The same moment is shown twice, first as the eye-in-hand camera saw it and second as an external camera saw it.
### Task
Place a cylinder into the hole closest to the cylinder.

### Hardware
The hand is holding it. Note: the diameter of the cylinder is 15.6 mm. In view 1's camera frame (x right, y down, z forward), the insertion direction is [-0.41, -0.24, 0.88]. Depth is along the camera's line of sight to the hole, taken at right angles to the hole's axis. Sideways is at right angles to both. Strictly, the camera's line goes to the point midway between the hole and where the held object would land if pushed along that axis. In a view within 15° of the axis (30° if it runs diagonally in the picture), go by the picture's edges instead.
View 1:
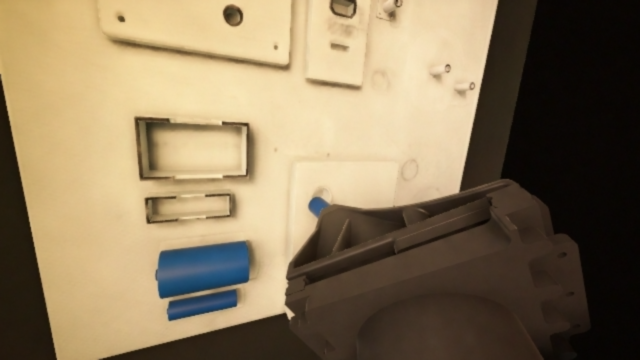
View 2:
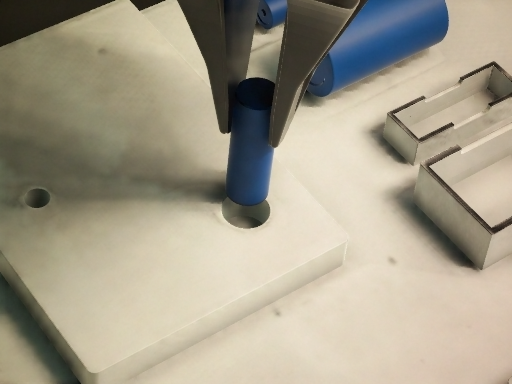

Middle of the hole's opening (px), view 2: (245, 209)
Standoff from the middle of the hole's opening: 1.6 mm
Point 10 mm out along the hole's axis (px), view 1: (326, 201)
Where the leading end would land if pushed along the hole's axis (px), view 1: (315, 204)
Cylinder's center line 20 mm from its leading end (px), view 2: (251, 152)
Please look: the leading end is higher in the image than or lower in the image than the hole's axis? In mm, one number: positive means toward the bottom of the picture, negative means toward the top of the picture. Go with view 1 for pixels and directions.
+7.6
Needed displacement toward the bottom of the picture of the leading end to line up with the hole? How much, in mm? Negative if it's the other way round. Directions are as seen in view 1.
-7.6
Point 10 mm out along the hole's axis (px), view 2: (247, 191)
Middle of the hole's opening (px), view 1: (321, 197)
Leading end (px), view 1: (316, 205)
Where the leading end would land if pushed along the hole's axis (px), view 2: (246, 193)
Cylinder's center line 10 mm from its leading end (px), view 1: (321, 209)
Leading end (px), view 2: (246, 190)
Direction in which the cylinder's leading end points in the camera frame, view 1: [-0.39, -0.23, 0.89]
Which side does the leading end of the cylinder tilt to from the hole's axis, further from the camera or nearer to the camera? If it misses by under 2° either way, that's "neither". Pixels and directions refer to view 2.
neither
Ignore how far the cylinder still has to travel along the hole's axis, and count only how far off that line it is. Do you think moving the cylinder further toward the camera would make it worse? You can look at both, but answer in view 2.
No
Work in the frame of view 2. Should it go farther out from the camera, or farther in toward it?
Farther in toward the camera, 7.6 mm.
